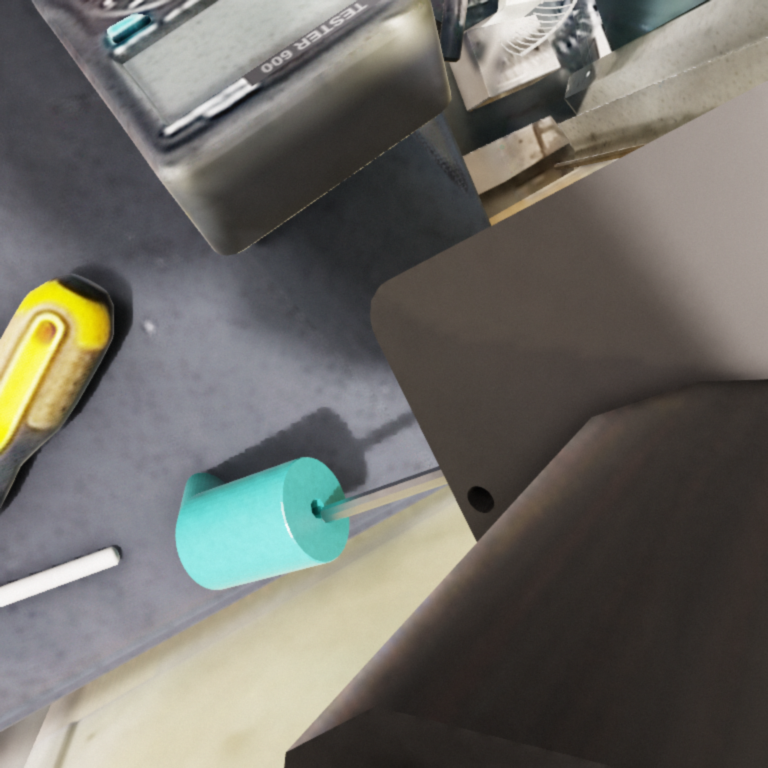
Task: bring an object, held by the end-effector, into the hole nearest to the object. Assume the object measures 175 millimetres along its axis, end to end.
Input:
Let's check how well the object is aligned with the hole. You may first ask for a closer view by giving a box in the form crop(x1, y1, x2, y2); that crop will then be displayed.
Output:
crop(260, 420, 390, 550)
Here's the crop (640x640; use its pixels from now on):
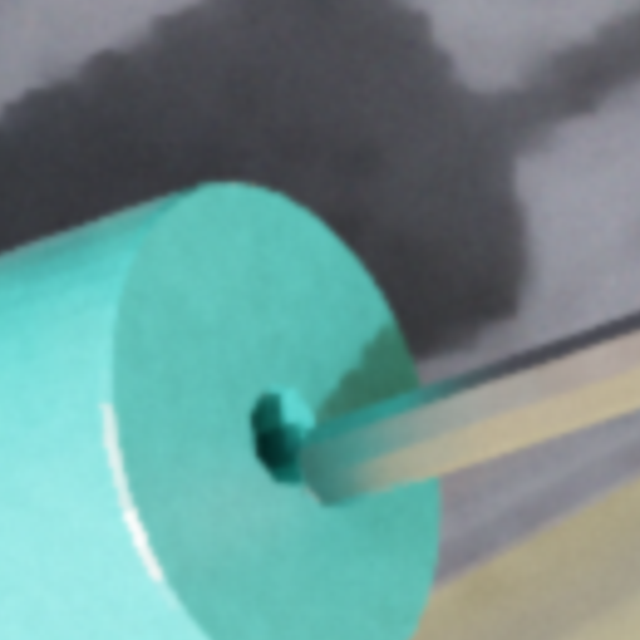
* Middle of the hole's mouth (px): (285, 435)
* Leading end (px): (314, 471)
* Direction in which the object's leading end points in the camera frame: [-0.83, 0.36, 0.42]
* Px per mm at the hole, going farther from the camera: 10.0
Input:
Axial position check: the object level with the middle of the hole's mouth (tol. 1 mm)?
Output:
Yes
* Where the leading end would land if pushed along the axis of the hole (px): (313, 471)
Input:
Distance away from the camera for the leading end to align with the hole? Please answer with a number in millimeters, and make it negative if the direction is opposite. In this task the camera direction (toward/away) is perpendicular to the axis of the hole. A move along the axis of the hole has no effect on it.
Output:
-1.7
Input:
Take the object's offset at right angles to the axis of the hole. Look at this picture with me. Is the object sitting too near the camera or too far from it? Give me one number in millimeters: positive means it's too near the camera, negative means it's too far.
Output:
-1.7 mm
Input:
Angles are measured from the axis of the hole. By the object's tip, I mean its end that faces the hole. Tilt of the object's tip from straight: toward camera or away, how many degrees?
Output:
Toward, 2°
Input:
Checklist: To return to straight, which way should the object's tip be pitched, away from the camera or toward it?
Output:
The tip should be pitched 2° away from the camera.
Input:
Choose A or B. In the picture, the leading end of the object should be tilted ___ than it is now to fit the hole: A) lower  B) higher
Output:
B
